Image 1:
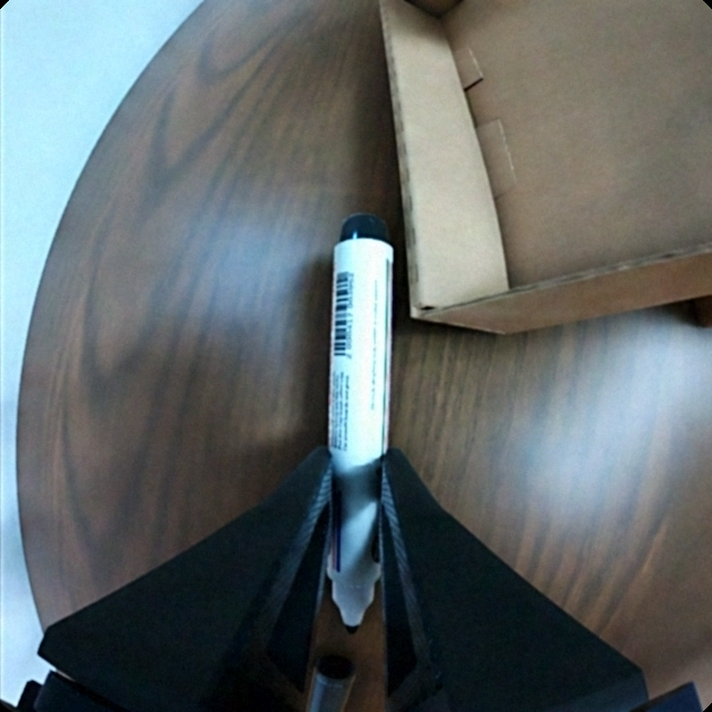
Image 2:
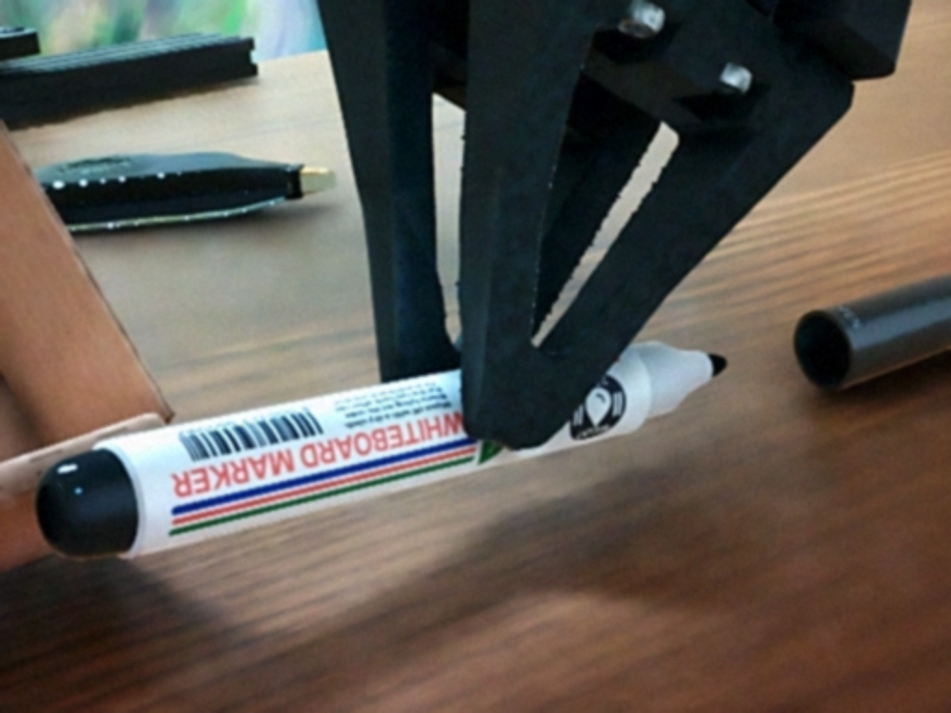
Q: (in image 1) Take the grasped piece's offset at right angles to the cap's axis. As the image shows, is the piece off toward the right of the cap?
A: Yes

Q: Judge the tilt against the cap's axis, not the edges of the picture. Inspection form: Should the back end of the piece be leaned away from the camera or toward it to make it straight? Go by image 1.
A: The back end should be leaned 7° away from the camera.

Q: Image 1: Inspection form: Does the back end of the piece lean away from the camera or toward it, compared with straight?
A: The back end leans 7° toward the camera.

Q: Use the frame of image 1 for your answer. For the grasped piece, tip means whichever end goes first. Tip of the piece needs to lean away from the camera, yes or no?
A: No

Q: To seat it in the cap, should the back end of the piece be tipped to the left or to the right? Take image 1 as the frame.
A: right

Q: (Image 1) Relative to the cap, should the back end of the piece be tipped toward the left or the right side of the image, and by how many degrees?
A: Toward the right side, 8 degrees

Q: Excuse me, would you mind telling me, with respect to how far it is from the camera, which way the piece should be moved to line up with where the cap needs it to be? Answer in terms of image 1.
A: Farther from the camera

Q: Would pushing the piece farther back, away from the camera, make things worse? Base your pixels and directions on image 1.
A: No
